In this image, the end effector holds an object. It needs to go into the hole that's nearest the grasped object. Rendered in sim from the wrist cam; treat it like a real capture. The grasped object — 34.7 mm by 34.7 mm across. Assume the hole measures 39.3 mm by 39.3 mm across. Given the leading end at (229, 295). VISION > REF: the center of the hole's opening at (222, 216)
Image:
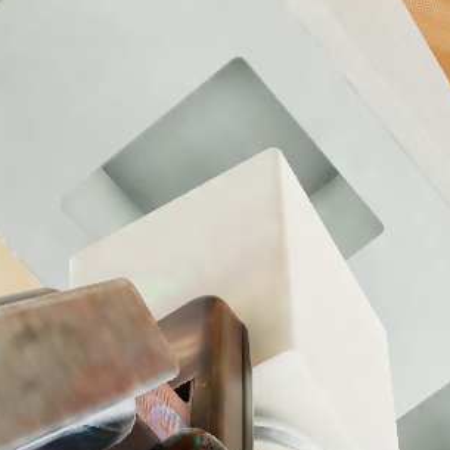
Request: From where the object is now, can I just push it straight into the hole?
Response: Not yet. Twist the object 10° counterclockwise, as seen from its tail end. Then push it straight in.
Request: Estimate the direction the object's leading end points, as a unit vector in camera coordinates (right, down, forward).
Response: [-0.03, -0.44, 0.90]
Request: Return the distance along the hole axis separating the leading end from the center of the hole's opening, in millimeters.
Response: 33
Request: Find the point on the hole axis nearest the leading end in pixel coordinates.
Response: (229, 297)
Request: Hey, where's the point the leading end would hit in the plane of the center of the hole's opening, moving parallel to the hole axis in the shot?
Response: (222, 214)
